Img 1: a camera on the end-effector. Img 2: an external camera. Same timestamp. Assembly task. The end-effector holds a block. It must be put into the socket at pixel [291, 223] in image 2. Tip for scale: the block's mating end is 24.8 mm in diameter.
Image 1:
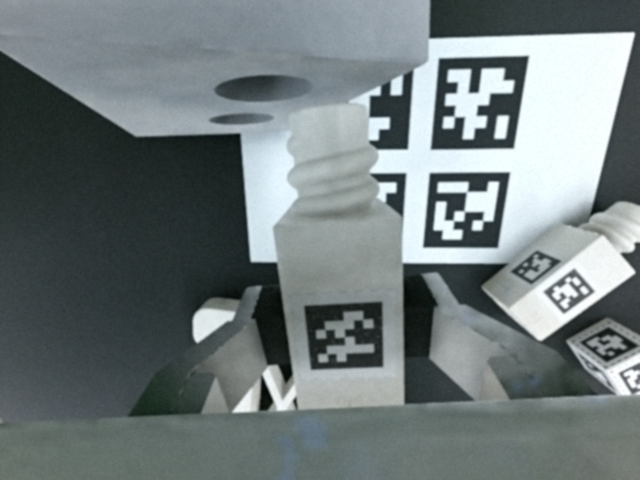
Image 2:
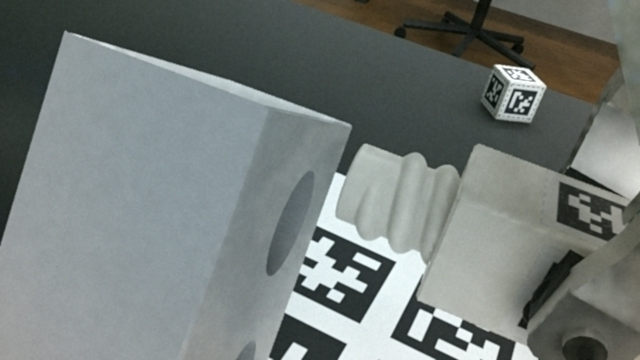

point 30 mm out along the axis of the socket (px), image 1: (278, 200)
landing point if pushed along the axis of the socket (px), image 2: (321, 169)
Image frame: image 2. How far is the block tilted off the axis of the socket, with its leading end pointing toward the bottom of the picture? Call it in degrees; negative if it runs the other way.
-1
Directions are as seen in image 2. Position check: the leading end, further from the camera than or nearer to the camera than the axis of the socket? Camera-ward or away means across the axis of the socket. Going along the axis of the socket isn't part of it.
further
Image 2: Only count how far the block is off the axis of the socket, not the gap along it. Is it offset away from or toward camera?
Away
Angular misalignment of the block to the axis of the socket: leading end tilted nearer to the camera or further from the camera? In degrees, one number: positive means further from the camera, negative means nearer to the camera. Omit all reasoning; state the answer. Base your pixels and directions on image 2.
-1
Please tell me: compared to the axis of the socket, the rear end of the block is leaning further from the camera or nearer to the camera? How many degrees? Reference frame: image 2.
1° further
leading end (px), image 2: (349, 180)
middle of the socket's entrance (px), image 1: (265, 90)
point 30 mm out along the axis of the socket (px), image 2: (411, 272)
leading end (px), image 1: (327, 111)
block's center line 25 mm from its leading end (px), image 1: (335, 208)
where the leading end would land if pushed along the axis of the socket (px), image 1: (325, 77)
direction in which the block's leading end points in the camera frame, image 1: [-0.09, -0.96, -0.27]
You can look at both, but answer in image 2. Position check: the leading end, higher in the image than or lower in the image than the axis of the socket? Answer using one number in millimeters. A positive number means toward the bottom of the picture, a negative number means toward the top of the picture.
-14.8
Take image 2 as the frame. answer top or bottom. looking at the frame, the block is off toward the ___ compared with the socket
top
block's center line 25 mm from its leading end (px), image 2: (445, 218)
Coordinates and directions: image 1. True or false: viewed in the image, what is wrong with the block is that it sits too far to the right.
True
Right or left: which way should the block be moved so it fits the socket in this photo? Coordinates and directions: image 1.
left
